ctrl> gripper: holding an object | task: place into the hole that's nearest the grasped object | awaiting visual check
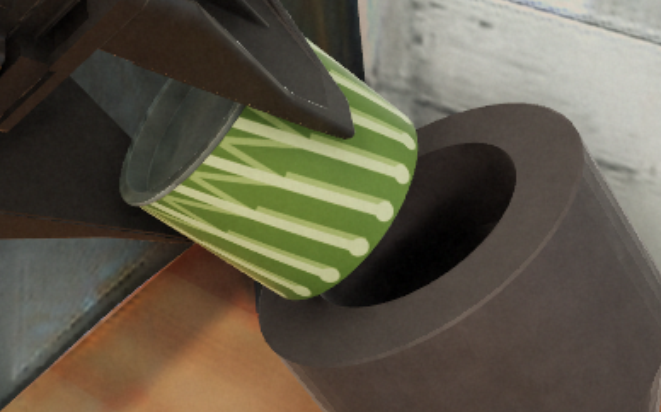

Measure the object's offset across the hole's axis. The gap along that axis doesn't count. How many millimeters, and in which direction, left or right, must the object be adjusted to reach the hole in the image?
14 mm, right

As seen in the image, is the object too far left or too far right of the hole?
Too far left

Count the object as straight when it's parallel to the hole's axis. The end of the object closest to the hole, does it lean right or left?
It leans right.

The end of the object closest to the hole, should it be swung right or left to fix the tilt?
It should be swung left.

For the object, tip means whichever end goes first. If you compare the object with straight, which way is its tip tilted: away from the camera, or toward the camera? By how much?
Away from the camera, 4 degrees

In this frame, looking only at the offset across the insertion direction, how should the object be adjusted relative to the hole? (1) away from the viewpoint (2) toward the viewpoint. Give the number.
2

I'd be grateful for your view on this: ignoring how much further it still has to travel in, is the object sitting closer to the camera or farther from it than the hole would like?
farther
